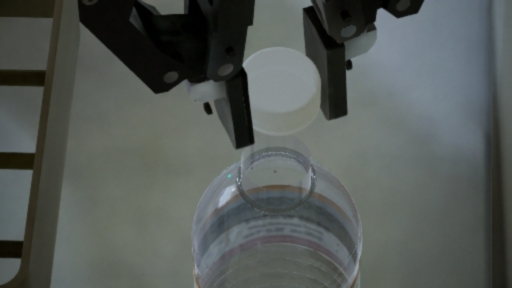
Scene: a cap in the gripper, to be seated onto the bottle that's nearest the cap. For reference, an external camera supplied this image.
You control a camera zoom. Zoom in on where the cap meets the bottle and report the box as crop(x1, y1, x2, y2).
crop(180, 50, 390, 260)
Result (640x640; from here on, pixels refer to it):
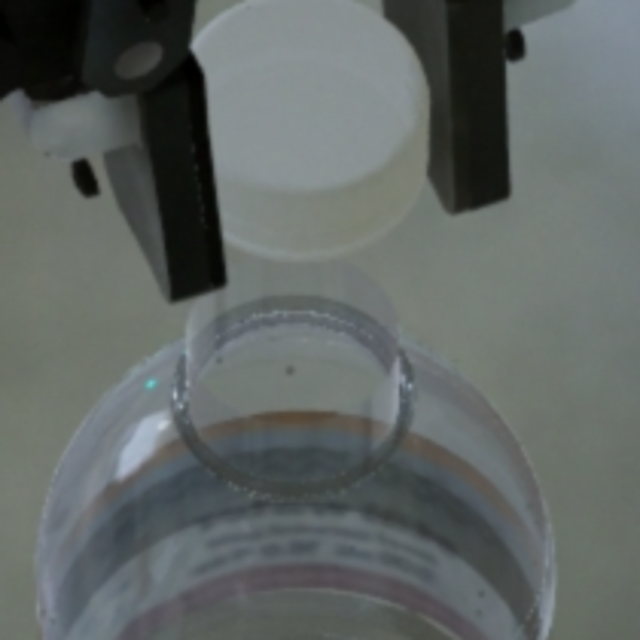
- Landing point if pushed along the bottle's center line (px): (299, 385)
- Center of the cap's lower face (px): (298, 153)
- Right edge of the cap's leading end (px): (428, 155)
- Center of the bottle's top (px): (293, 388)
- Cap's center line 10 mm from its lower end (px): (301, 102)
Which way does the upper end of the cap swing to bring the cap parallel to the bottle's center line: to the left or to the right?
Left
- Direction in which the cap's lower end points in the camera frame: [-0.03, 0.54, 0.84]
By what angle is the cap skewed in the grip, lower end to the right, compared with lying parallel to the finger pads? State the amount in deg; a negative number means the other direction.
-2
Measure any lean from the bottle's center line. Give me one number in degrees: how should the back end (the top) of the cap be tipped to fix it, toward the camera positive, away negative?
-5°
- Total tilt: 5°
